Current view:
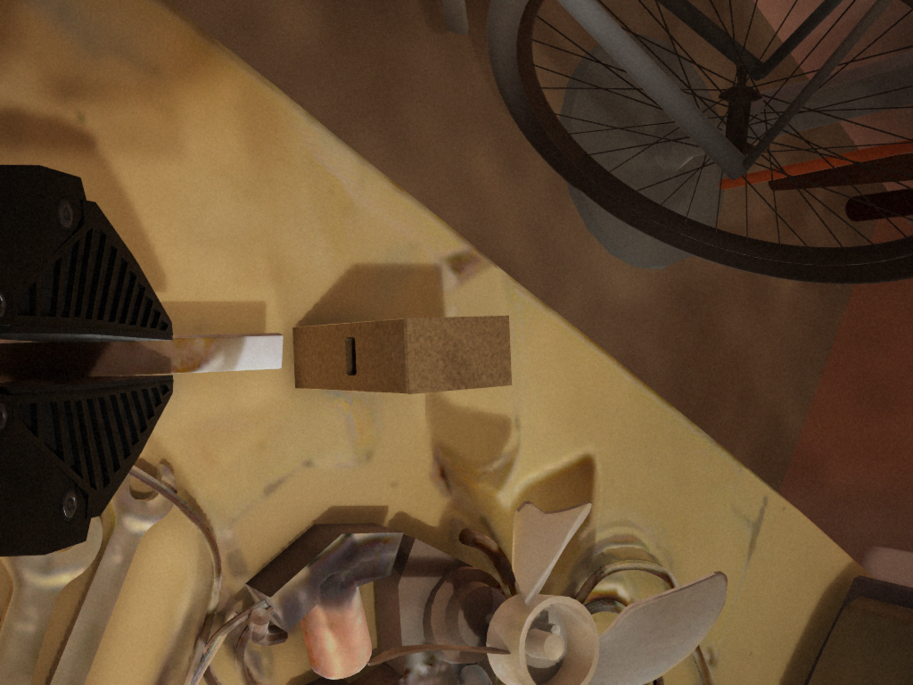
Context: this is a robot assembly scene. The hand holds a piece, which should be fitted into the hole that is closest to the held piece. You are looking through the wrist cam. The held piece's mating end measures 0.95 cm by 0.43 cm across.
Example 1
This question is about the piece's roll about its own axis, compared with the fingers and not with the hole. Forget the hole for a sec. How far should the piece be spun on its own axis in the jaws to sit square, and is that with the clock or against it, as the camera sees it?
11 degrees against the clock

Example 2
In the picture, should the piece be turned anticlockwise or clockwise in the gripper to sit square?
anticlockwise

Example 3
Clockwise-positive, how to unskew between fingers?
-11°

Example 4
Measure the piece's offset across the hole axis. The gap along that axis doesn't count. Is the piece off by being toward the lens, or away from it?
Away from the lens, 2.9 mm.

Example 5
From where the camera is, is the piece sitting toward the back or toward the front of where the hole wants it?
back

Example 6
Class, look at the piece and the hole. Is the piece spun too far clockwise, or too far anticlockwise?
clockwise

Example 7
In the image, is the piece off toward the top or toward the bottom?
Top
